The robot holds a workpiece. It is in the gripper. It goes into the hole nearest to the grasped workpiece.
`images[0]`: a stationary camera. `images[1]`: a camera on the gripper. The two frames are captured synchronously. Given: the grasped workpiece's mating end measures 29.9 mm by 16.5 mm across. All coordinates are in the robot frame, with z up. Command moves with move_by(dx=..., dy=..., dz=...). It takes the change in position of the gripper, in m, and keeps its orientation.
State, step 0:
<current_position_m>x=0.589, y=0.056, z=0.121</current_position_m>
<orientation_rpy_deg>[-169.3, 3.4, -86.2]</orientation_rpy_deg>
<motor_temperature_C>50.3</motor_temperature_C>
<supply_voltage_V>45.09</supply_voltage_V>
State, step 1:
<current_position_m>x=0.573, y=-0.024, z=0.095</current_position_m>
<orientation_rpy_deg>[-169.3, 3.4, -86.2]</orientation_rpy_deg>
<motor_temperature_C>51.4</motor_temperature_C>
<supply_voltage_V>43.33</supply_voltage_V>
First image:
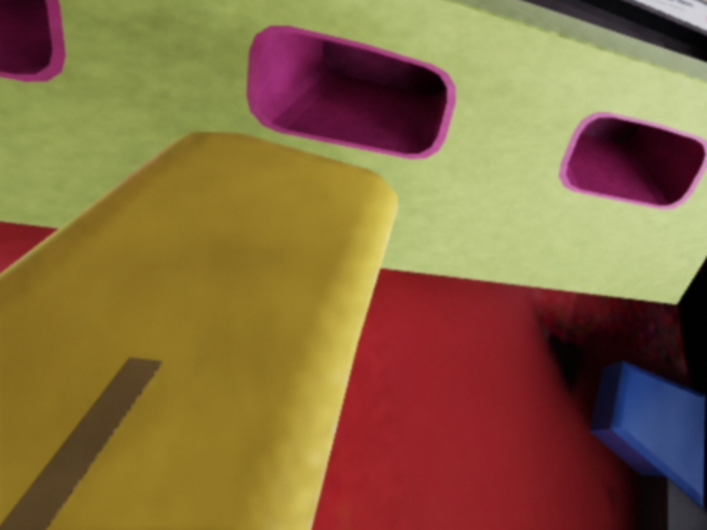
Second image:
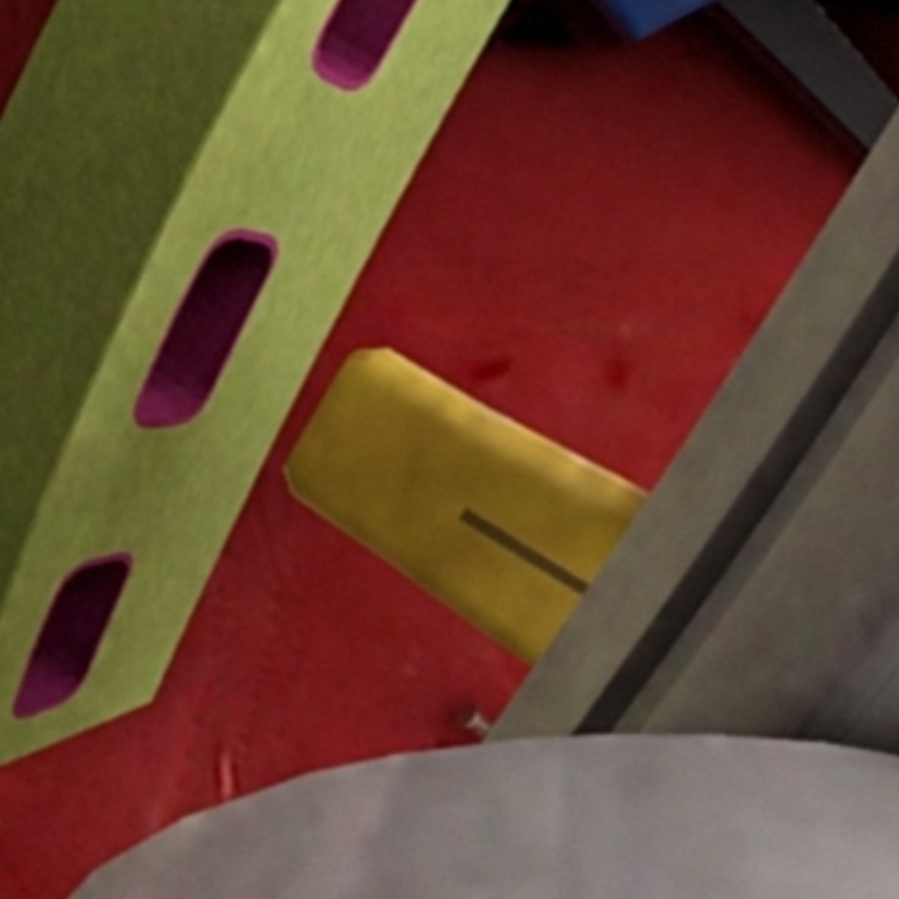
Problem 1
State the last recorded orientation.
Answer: [-169.3, 3.4, -86.2]
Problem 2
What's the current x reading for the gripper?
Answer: 0.573
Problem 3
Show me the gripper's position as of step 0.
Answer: x=0.589, y=0.056, z=0.121
